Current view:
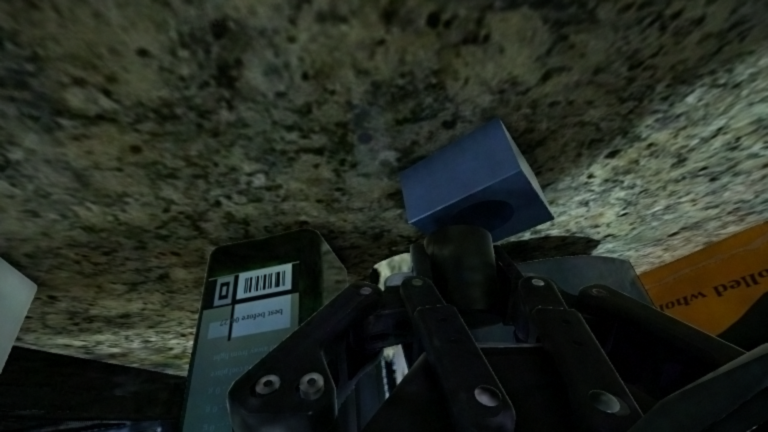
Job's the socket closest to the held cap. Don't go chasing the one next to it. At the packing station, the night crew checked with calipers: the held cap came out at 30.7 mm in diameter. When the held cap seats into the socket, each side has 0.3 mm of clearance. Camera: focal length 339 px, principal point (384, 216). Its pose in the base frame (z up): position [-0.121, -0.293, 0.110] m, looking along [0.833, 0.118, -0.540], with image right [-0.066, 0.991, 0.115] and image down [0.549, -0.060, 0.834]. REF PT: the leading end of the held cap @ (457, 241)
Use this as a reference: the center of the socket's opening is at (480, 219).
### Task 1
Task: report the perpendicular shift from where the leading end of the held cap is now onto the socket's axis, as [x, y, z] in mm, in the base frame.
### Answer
[-5.3, 12.0, 0.0]

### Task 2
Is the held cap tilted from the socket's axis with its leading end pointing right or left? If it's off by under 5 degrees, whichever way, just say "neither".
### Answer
Right

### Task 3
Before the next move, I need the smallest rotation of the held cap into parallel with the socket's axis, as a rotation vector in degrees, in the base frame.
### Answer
[-7, -2, 0]

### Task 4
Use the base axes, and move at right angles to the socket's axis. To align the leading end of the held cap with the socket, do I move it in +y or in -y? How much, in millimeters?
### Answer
+y, 12.0 mm

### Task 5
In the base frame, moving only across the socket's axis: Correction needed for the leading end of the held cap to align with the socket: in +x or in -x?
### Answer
-x

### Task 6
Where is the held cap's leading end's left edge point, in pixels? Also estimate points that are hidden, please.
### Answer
(425, 245)

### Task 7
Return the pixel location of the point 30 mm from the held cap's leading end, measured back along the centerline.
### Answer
(464, 304)

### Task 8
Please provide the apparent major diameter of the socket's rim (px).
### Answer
69 px

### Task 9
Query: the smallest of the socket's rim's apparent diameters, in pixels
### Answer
32 px

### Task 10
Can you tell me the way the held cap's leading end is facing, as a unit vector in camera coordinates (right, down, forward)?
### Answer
[0.02, -0.86, 0.52]

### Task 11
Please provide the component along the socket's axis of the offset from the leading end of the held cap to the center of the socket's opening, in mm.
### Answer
7.7 mm

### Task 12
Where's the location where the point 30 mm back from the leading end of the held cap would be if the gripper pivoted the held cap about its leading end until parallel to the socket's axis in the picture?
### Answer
(473, 303)

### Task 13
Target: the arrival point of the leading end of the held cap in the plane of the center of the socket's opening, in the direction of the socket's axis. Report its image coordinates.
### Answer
(453, 227)
